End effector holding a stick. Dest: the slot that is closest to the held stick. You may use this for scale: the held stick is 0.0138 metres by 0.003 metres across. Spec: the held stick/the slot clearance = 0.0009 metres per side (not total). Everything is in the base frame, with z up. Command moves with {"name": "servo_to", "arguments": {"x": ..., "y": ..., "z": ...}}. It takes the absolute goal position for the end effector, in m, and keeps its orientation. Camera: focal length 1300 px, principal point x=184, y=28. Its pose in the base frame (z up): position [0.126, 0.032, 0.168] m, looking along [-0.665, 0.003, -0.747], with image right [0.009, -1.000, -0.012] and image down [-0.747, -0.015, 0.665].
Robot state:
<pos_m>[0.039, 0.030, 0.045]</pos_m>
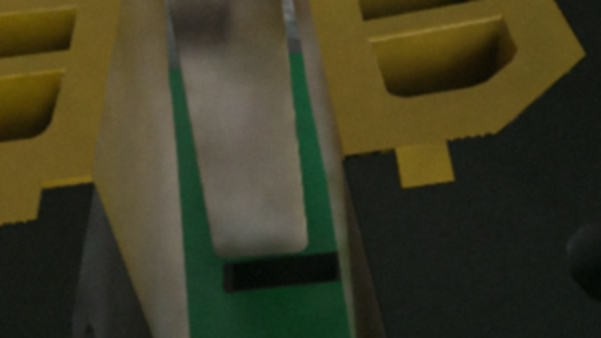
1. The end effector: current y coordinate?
0.030 m

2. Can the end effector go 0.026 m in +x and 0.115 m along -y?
{"name": "servo_to", "arguments": {"x": 0.065, "y": -0.085, "z": 0.045}}

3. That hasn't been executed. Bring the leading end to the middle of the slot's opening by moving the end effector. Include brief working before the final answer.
Now at [0.039, 0.030, 0.045]
Move by [-0.003, -0.003, 0.002]
x: 0.039 - 0.003 = 0.036
y: 0.030 - 0.003 = 0.027
z: 0.045 + 0.002 = 0.047
Answer: {"name": "servo_to", "arguments": {"x": 0.036, "y": 0.027, "z": 0.047}}
